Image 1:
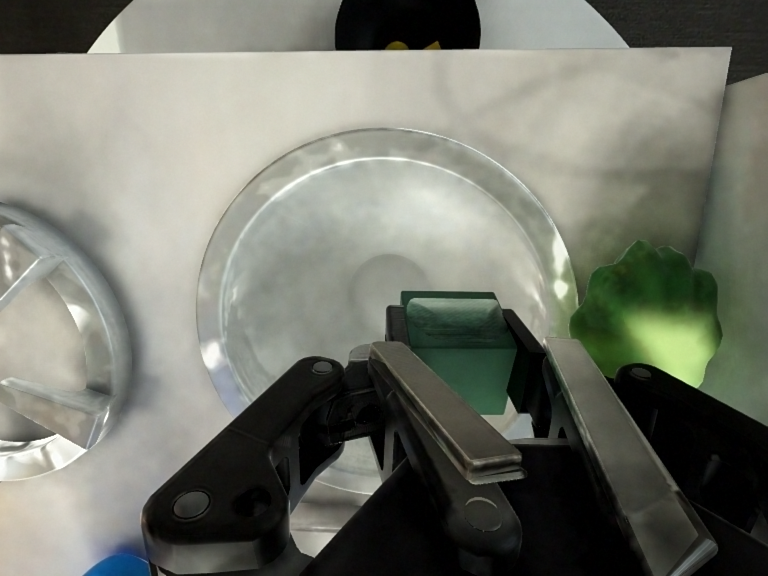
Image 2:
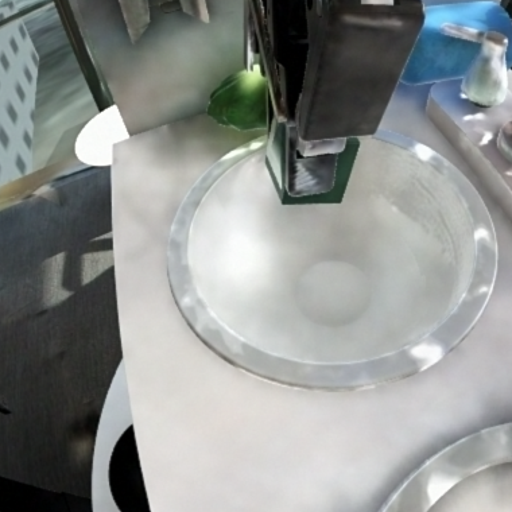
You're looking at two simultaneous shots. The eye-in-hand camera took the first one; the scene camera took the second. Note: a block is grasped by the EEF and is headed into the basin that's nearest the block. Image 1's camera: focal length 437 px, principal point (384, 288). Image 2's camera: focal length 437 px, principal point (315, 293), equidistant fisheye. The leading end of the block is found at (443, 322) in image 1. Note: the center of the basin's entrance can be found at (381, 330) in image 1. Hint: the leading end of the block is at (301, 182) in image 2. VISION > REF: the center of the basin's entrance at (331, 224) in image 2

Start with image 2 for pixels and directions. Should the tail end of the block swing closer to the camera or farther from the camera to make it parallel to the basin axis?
Closer
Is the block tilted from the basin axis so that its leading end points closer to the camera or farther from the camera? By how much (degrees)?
9.8° closer
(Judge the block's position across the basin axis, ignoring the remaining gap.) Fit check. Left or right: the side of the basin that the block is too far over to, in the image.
Left
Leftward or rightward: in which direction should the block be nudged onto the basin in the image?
Rightward
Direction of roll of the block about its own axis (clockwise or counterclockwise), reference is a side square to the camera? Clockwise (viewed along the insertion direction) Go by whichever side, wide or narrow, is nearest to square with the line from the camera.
Counterclockwise
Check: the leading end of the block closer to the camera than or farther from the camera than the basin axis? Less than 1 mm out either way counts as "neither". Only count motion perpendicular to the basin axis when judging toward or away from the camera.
Farther
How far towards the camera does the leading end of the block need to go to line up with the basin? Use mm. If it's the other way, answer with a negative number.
23.0
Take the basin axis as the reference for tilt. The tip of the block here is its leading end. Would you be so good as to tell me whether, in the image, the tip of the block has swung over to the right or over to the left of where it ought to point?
It has swung 15.0° over to the left.
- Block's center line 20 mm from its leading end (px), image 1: (451, 353)
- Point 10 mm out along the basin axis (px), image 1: (380, 338)
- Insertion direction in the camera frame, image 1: [0.07, -0.23, 0.97]
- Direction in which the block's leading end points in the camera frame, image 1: [-0.02, -0.50, 0.86]
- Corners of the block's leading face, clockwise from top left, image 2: (264, 162), (318, 162), (341, 204), (281, 206)
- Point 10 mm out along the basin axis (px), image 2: (331, 210)
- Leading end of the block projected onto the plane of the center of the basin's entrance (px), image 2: (302, 192)
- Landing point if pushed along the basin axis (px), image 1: (442, 317)
